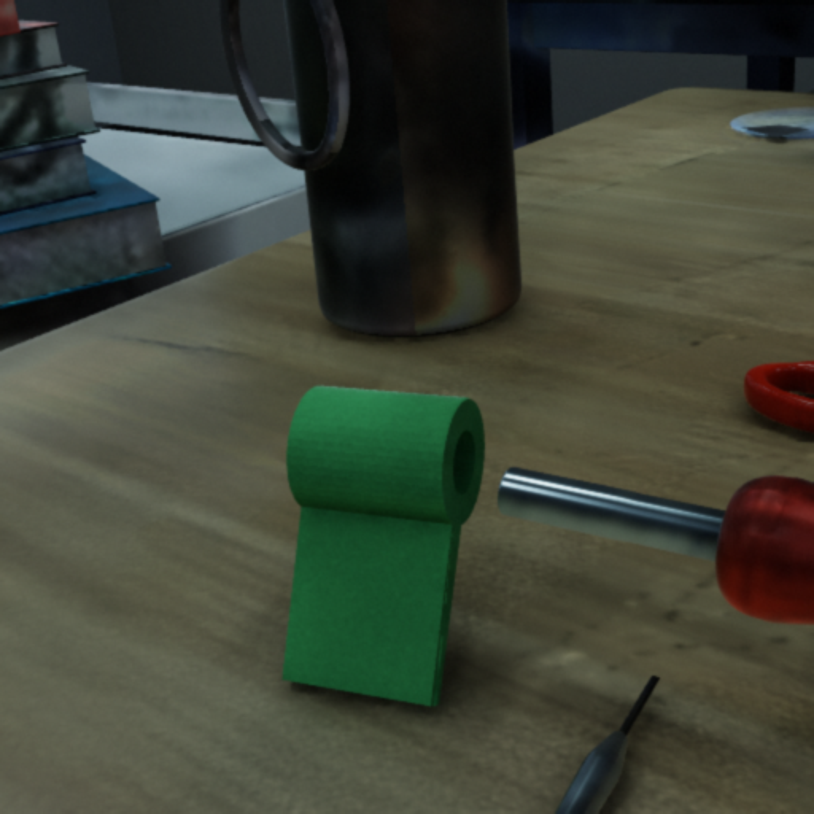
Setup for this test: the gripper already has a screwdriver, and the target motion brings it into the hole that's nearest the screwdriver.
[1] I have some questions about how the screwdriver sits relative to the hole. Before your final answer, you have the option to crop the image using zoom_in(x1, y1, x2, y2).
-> zoom_in(410, 330, 690, 610)
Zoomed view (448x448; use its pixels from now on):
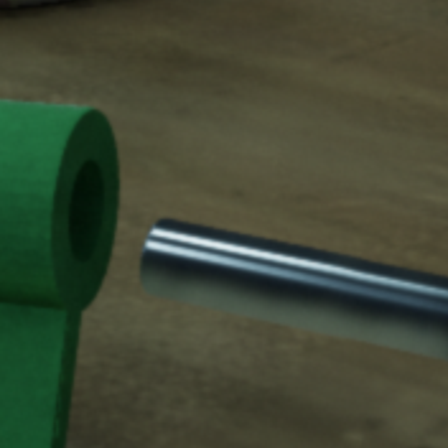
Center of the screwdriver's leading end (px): (155, 255)
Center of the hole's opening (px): (86, 211)
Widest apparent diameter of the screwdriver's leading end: 79 px
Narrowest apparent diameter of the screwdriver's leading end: 29 px
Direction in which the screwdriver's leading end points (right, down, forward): [-0.87, -0.16, 0.46]
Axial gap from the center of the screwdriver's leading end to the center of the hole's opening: 10.4 mm
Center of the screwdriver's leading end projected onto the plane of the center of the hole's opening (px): (83, 248)

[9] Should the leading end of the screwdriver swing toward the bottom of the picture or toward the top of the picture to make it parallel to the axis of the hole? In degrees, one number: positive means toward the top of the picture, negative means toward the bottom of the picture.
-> -6

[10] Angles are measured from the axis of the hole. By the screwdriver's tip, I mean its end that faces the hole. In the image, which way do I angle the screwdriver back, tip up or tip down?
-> Tip down

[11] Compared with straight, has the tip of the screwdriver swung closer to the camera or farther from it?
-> farther

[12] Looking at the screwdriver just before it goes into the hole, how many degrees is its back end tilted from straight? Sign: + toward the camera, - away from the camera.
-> +5°

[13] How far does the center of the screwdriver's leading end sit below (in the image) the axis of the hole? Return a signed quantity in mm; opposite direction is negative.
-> 5.2

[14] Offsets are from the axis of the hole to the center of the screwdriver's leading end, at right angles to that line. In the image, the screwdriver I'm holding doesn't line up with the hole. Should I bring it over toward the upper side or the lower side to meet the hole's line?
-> upper
